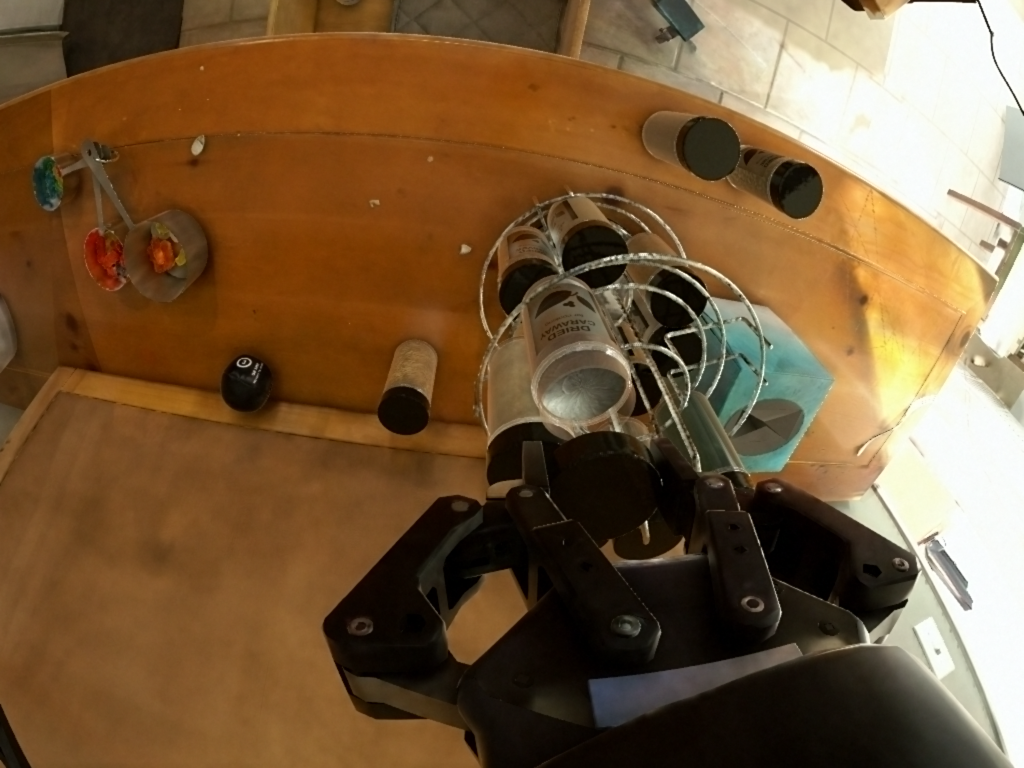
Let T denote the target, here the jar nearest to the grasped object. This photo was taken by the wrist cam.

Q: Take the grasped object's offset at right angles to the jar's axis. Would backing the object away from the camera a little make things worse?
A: Yes

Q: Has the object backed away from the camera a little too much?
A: Yes

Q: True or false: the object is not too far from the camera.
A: False

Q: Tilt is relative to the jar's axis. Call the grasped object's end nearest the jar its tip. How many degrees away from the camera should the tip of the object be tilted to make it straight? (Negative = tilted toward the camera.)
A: -8°

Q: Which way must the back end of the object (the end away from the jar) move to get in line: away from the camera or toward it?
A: Away from the camera

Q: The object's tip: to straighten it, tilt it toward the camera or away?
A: Toward, by 8°.

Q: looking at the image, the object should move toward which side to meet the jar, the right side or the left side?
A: the right side
